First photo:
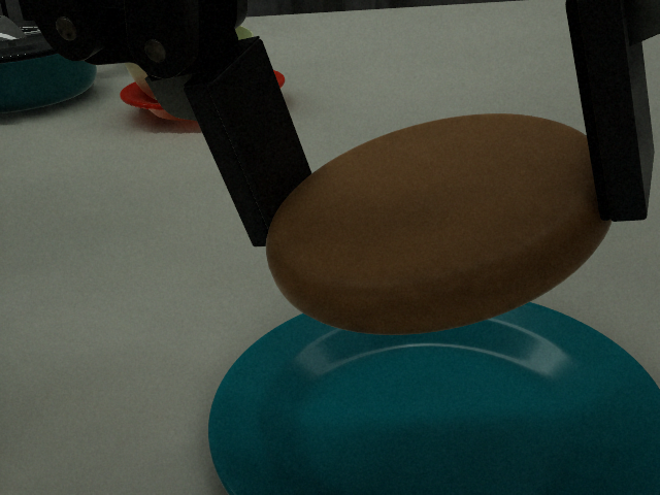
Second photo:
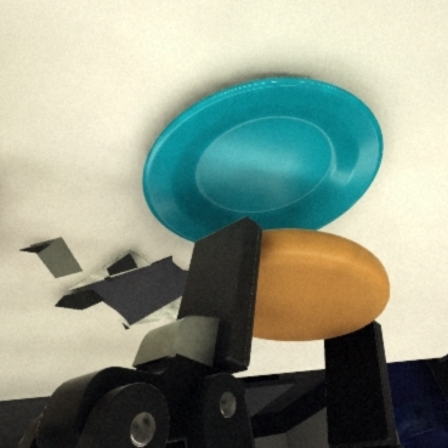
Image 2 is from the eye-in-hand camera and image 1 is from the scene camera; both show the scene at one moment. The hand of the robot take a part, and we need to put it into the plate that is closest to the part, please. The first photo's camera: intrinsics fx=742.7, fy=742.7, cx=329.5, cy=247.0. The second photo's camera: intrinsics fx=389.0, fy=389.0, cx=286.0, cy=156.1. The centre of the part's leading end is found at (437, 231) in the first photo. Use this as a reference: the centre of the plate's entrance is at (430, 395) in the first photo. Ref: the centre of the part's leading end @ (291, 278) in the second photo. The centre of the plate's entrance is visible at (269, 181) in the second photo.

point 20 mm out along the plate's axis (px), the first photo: (430, 319)
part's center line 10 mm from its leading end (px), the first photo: (426, 187)
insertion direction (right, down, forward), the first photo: [0.06, 0.90, 0.44]
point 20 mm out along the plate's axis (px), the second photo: (280, 219)
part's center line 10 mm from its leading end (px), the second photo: (291, 306)
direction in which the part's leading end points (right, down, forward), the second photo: [0.02, -0.70, 0.72]
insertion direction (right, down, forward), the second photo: [-0.23, -0.70, 0.68]
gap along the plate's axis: 42.5 mm
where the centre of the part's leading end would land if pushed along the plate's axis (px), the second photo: (267, 188)
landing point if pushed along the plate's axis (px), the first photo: (437, 406)

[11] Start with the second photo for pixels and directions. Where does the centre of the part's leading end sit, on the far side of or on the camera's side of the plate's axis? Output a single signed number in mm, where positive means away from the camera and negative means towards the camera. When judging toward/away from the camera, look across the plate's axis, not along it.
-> 3.8

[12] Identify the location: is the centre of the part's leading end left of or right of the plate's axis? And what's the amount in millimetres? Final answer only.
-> left, 1.7 mm

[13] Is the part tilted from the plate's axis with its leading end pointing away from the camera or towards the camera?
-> away

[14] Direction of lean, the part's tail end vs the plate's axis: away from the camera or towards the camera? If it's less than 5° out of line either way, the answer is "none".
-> none

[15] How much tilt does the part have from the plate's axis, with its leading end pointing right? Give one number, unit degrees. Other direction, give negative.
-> 14.1

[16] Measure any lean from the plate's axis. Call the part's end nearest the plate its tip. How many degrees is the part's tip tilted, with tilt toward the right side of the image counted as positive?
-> 14.1°
